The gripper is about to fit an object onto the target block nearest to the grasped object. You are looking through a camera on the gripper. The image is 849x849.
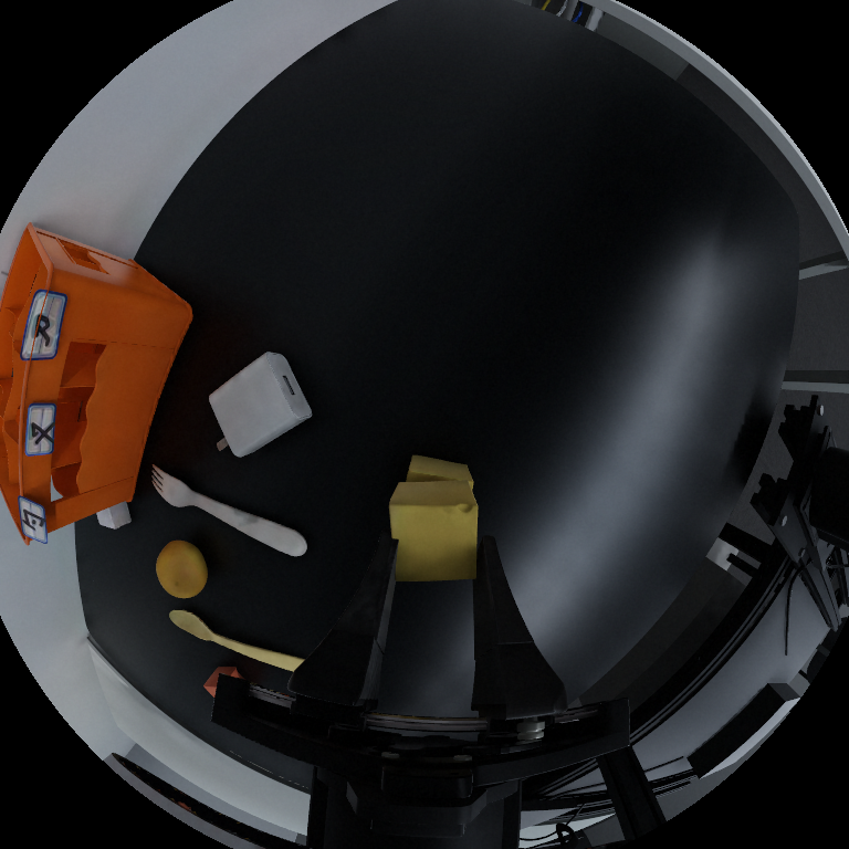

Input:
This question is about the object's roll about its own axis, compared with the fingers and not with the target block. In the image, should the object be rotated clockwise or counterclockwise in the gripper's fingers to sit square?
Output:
clockwise

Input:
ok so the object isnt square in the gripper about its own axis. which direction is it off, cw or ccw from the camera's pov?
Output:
ccw

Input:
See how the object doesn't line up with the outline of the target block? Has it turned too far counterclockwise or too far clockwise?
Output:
counterclockwise
